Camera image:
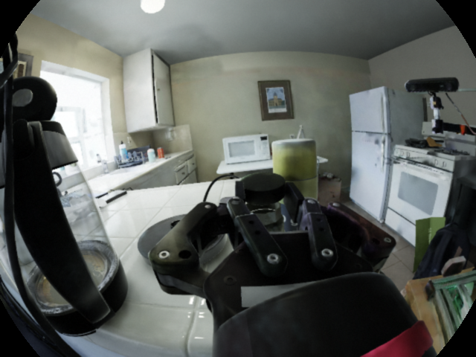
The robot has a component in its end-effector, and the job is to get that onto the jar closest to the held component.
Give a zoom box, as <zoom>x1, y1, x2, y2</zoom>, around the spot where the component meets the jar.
<zoom>210, 160, 310, 260</zoom>
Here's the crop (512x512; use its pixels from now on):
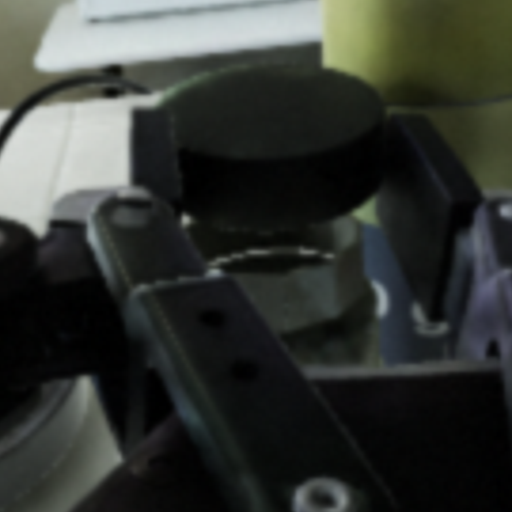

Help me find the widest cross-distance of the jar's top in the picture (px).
194

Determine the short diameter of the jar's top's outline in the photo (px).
79

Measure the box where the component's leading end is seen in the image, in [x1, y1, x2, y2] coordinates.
[156, 123, 385, 233]

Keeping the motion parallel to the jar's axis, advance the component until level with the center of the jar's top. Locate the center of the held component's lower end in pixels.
[274, 230]

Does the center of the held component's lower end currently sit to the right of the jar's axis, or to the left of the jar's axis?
right

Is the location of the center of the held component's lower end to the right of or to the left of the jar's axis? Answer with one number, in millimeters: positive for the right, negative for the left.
1.5

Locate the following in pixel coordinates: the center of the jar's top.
[267, 234]

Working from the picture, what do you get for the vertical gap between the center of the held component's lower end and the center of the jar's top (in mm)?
12.0

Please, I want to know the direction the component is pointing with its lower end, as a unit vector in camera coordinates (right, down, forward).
[0.11, 0.91, 0.40]

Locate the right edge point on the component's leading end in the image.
[384, 165]

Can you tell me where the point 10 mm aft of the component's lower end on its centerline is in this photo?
[267, 126]

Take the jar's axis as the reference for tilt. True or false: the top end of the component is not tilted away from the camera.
True

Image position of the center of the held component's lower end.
[270, 173]
